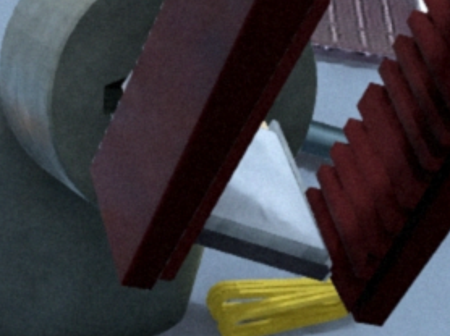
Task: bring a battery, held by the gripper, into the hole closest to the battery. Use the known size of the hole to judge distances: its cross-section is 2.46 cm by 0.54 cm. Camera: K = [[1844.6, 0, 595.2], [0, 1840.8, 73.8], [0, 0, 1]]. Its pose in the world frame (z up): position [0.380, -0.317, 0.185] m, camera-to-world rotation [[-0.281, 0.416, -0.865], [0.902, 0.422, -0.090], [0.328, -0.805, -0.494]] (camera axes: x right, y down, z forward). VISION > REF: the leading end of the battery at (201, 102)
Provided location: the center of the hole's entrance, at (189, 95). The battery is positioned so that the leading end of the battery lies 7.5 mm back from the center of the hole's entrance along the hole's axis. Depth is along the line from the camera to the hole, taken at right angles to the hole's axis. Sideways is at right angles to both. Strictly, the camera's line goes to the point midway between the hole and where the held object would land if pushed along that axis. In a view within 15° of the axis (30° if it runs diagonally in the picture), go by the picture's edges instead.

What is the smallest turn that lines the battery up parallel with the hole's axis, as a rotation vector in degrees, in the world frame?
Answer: [16, -19, 6]

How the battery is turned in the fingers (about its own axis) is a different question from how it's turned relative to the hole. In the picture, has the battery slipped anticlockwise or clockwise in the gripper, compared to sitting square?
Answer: clockwise

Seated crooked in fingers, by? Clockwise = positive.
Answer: +8°

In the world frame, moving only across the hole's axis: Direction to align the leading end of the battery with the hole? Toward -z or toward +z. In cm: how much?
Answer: 0.05 cm -z

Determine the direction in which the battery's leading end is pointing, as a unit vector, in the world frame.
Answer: [-0.76, -0.66, 0.00]

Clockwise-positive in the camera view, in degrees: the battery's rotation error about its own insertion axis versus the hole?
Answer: 21°

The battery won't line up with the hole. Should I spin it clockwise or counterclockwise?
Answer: Spin it 21° counterclockwise.

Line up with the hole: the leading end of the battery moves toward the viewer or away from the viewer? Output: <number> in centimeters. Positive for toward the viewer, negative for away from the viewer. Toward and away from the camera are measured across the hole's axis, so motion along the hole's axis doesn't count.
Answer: -0.15

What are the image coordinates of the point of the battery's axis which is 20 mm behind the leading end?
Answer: (236, 196)

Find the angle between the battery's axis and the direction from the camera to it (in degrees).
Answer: 40

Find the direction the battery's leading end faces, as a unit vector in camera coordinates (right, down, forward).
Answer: [-0.38, -0.59, 0.71]

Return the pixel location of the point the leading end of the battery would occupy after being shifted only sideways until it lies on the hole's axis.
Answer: (210, 106)
